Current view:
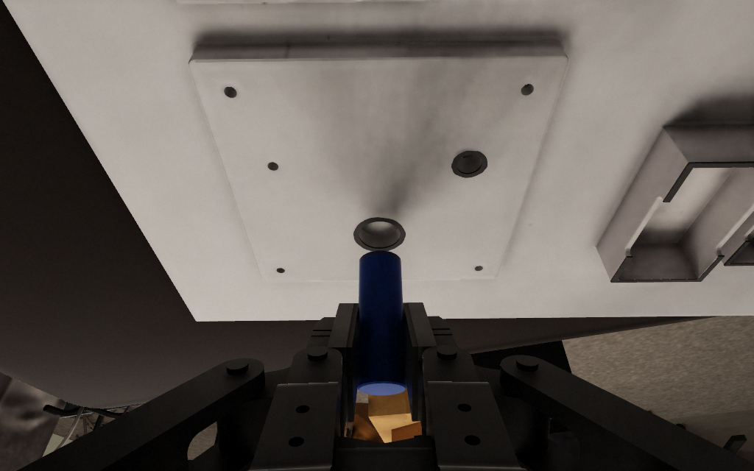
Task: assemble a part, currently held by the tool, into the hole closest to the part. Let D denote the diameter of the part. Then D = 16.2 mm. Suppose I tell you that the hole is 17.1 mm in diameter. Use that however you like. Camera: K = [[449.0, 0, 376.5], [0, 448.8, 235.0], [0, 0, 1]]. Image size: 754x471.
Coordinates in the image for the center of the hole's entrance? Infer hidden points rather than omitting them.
(379, 235)
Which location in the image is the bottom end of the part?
(380, 260)
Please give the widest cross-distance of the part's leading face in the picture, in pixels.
42
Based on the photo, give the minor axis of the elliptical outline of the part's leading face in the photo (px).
21
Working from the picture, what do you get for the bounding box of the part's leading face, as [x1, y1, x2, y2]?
[359, 249, 400, 270]
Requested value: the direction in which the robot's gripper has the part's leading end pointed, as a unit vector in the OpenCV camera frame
[-0.01, -0.83, 0.55]
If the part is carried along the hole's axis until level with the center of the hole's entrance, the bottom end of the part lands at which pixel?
(379, 230)
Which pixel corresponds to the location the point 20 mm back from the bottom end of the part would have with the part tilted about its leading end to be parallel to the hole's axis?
(380, 304)
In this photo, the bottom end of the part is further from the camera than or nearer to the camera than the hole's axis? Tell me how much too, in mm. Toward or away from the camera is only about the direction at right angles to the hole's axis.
3.1 mm nearer
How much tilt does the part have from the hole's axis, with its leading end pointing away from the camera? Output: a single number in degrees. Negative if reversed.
-8
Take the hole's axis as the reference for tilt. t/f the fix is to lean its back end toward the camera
true
